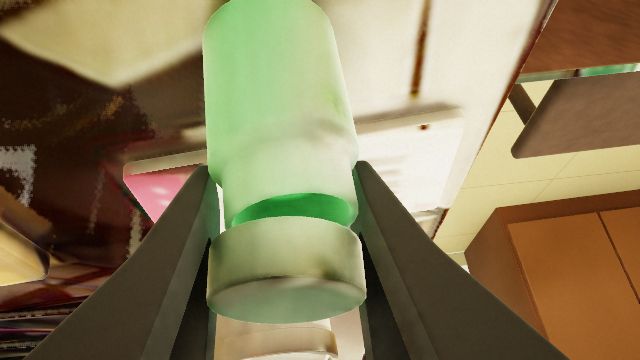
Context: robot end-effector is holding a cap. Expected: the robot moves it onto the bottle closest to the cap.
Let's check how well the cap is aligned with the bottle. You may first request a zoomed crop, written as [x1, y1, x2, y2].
[160, 90, 430, 360]
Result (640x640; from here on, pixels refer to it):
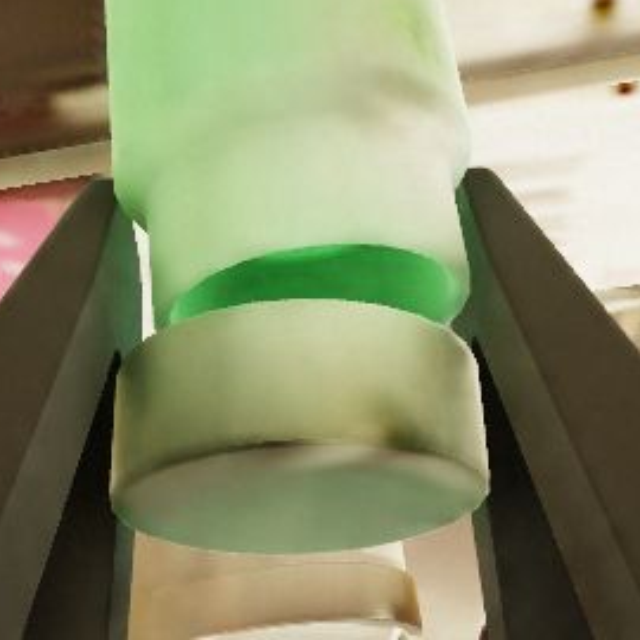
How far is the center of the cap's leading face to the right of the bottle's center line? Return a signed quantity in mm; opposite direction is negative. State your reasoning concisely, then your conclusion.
Leading end at (298,376), bottle at (315,315)
Gap along the axis ≈ 1.7 mm
Pushed straight on, it lands at (296,357)
Its miss has a component of 23.4 px to the left
Scale that way ≈ 12.43 px/mm
Offset = 23.4 / 12.43 = 1.9 mm
Answer: -1.9
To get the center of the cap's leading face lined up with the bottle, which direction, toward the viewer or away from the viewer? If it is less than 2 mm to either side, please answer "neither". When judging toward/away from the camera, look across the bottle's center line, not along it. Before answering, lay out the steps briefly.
Leading end at (298,376), bottle at (315,315)
Gap along the axis ≈ 1.7 mm
Pushed straight on, it lands at (296,357)
Its miss has a component of 38.9 px away from the viewer
Scale that way ≈ 5.04 px/mm
Offset = 38.9 / 5.04 = 7.7 mm
Answer: Toward
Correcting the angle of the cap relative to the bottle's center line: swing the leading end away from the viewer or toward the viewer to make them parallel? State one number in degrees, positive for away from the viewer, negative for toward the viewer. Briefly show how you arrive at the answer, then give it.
Leading end at (298,376)
10 mm back along its center line: (302,494)
If it were straight, that would be at (313,494)
The difference has a component of 0.7 px toward the viewer
At about 3.71 px/mm, that's 0.7 / 3.71 = 0.2 mm
Its rear end leans asin(0.2 / 10) = 1° that way, so its leading end points away from the viewer
Answer: -1
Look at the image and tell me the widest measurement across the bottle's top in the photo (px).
323
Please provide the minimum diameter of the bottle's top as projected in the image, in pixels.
136
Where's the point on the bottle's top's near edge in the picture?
(307,238)
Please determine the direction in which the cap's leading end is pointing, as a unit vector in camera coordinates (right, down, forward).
[-0.06, -0.86, 0.51]
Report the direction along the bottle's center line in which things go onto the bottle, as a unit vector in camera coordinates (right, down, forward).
[-0.15, -0.86, 0.49]
